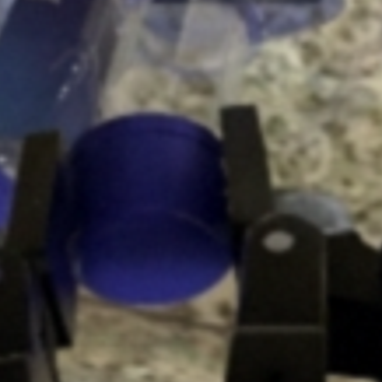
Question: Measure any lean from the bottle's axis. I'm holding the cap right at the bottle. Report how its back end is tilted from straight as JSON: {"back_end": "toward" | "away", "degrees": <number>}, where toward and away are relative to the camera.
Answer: {"back_end": "toward", "degrees": 7.2}
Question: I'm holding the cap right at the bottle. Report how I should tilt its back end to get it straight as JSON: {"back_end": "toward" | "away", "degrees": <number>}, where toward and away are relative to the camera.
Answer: {"back_end": "away", "degrees": 7.2}
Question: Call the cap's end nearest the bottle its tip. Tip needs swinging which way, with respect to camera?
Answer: Toward the camera.
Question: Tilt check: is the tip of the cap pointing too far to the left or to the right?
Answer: left
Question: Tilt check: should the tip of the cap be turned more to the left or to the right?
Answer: right
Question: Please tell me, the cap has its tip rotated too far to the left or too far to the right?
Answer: Too far to the left.
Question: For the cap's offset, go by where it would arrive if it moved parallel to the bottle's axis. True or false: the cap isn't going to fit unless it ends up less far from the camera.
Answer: True
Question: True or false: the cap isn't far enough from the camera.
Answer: False
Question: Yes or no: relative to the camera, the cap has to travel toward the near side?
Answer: Yes
